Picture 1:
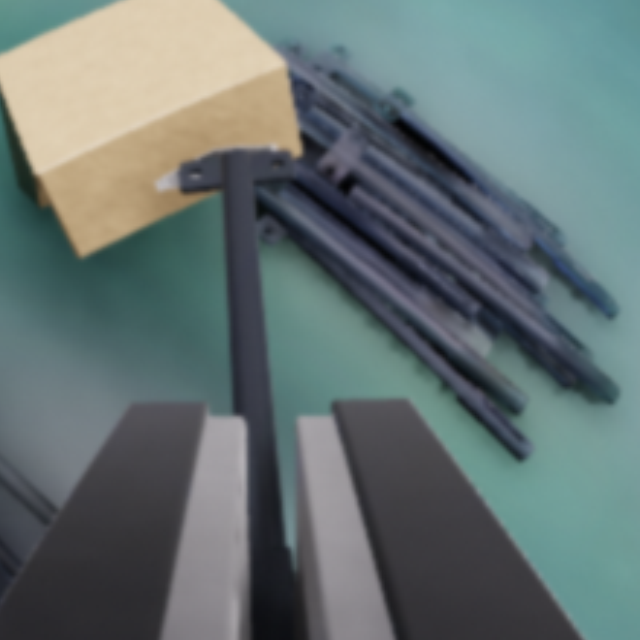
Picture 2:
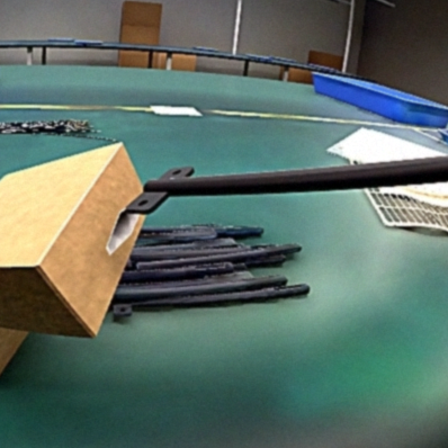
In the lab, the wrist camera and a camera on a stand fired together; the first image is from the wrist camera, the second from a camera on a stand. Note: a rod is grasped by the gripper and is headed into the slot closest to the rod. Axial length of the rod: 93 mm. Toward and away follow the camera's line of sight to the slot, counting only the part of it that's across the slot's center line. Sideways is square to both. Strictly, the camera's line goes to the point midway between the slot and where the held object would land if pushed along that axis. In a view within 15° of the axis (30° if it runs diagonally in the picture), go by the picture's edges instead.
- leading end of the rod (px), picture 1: (234, 156)
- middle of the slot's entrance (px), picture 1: (217, 164)
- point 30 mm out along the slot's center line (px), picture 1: (294, 270)
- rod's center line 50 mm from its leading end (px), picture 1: (253, 409)
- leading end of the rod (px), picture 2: (148, 188)
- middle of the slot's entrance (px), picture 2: (125, 223)
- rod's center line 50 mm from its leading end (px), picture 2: (392, 173)
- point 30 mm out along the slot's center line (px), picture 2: (248, 201)
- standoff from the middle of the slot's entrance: 9.2 mm
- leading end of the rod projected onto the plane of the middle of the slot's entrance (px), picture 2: (113, 195)
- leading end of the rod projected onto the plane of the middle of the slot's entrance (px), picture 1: (213, 128)
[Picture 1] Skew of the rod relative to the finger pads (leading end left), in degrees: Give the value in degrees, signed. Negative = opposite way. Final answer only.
+3.2
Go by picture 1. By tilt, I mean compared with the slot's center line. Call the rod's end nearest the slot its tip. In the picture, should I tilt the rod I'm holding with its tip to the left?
Yes
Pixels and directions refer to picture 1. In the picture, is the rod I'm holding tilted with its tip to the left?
No
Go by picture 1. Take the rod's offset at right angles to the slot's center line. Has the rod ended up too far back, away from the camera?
No
